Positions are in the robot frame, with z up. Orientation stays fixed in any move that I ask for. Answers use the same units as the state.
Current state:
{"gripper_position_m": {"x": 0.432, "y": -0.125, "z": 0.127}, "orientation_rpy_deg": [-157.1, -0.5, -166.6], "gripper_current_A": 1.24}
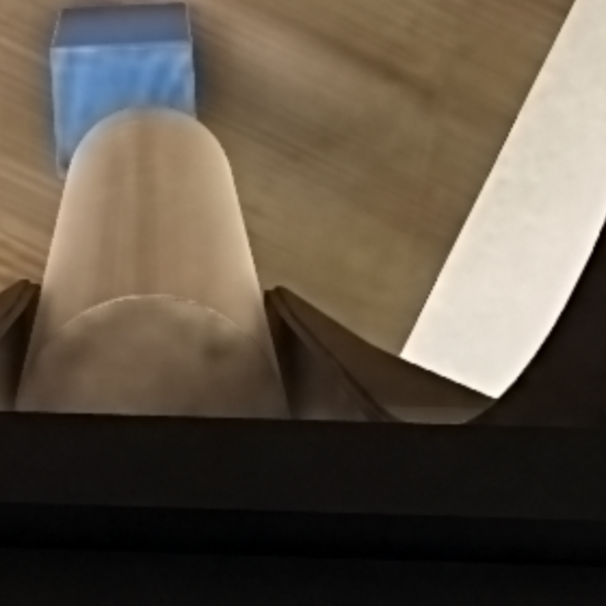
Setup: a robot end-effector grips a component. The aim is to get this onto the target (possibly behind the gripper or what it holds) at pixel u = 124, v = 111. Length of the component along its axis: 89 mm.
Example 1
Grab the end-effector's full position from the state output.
{"x": 0.432, "y": -0.125, "z": 0.127}
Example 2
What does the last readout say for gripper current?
1.24 A
